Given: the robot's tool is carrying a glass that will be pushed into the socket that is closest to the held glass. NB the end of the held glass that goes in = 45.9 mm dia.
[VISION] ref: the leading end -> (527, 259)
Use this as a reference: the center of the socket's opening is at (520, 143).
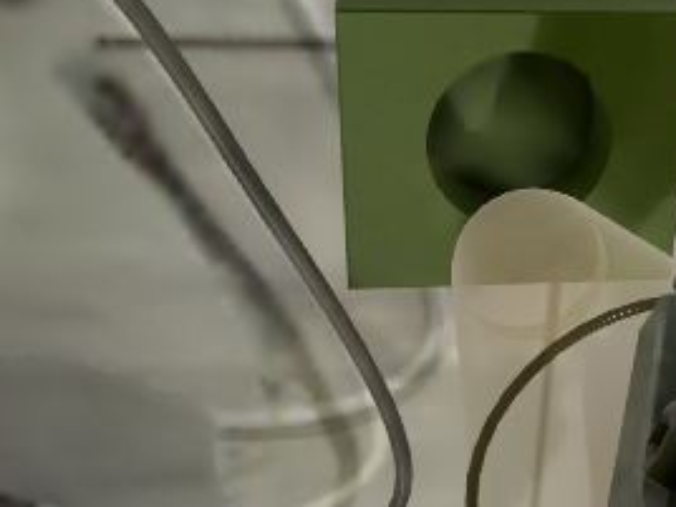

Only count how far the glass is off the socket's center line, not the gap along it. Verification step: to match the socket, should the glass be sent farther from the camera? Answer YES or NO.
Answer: NO
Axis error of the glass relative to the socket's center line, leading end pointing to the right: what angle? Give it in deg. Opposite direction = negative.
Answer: -7
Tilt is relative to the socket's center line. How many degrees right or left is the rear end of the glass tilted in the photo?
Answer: 7° right.
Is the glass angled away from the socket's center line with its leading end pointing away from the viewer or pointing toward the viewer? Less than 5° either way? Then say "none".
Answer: none
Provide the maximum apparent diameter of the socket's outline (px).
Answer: 188 px
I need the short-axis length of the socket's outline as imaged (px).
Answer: 173 px
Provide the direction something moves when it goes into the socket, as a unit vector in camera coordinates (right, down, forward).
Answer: [-0.12, -0.44, 0.89]
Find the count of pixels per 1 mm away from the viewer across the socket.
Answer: 3.7
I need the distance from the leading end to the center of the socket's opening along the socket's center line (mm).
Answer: 5 mm
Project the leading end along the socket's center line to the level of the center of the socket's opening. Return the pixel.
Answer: (524, 250)
